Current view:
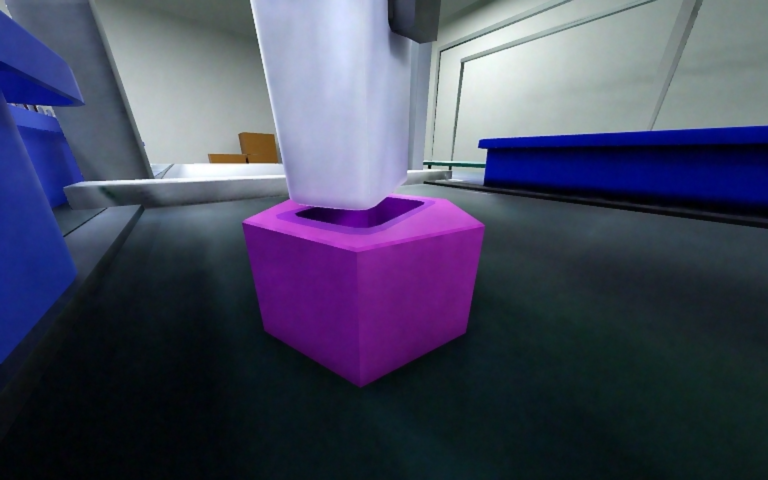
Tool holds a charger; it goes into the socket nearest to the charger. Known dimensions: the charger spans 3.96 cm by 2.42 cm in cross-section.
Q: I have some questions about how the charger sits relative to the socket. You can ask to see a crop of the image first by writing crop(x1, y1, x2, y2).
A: crop(80, 0, 470, 390)
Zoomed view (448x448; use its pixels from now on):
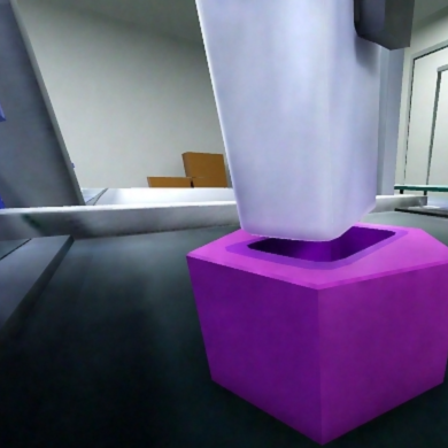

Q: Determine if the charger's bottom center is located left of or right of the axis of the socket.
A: left

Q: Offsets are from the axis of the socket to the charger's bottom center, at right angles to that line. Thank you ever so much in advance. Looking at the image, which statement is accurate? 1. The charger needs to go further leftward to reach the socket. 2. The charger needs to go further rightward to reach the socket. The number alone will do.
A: 2

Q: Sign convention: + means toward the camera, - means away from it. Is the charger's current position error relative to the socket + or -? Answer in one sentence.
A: The error is +.

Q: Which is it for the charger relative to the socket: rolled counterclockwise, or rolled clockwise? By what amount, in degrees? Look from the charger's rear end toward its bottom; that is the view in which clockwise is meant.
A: counterclockwise, 11 deg

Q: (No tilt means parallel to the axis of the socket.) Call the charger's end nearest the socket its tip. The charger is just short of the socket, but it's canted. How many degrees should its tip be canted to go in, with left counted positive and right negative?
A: +2°

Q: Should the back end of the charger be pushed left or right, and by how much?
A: Right, 2°

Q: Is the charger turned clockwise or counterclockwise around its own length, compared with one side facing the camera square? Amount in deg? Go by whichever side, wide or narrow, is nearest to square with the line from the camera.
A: clockwise, 26 deg

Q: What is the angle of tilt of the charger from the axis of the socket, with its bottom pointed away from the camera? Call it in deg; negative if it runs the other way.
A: 5

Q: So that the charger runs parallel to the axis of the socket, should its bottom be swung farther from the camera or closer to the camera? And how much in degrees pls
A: closer, 5 deg
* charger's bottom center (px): (320, 218)
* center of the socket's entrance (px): (331, 237)
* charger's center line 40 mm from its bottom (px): (307, 24)
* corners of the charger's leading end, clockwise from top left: (232, 235), (312, 203), (379, 206), (333, 246)
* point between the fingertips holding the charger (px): (315, 50)
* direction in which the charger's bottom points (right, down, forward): [0.01, 0.90, 0.44]

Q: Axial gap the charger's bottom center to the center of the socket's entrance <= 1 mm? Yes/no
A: no
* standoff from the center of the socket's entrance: 6.4 mm
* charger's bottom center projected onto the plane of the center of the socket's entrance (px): (320, 241)
